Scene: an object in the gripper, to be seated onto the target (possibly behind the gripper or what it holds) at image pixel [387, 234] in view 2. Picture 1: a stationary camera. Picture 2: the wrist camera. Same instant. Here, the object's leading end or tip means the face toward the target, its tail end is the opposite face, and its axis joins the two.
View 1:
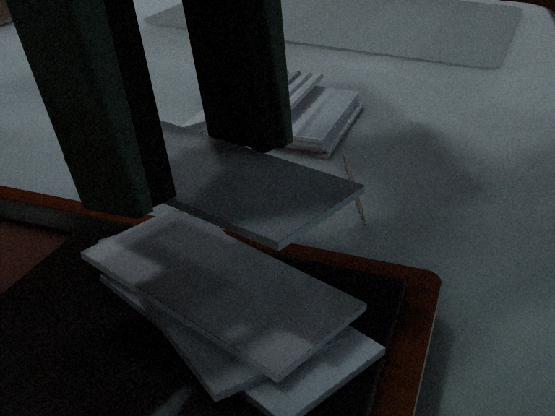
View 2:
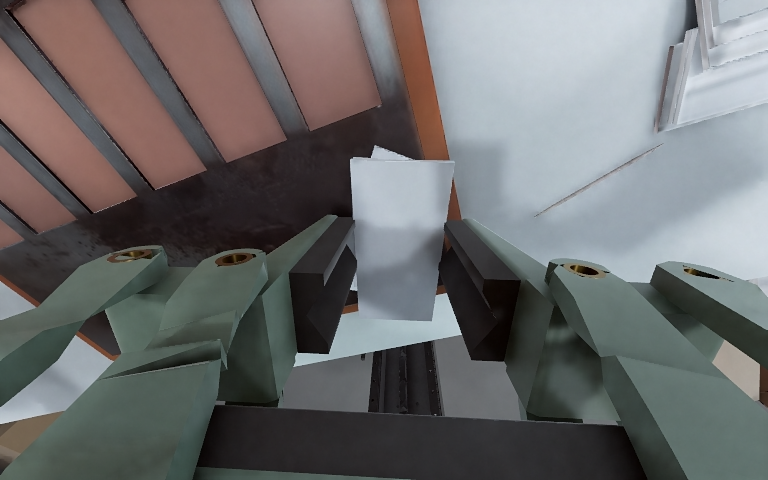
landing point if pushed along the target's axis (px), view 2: (398, 223)
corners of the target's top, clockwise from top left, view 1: (78, 251), (173, 206), (369, 303), (278, 377)
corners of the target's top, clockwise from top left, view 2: (351, 157), (433, 162), (413, 291), (353, 287)
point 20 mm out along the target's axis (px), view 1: (213, 211)

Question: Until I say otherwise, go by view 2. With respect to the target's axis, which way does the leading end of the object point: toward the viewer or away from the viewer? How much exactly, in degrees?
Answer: 1° away
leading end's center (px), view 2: (398, 252)
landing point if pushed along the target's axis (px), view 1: (210, 258)
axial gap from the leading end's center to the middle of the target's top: 25.8 mm

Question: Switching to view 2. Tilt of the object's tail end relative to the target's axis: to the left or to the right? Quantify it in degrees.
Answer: 0°
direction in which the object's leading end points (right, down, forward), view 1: [0.00, 0.88, 0.47]

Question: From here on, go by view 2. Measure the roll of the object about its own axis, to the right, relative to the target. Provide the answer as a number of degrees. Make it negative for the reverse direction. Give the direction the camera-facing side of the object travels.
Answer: -3

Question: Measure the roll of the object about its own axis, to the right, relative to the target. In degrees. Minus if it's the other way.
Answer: -3
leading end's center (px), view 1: (207, 176)

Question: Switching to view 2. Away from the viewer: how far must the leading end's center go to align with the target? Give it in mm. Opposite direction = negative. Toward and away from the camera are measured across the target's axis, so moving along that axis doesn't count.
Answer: 6.9

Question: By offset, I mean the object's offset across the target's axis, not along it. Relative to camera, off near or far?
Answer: Near
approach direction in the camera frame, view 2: [0.05, -0.52, 0.85]
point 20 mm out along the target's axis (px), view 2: (385, 257)
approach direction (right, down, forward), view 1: [-0.02, 0.87, 0.49]
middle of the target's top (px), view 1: (215, 275)

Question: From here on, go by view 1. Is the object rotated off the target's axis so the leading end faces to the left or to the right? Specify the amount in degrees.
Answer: 1° right
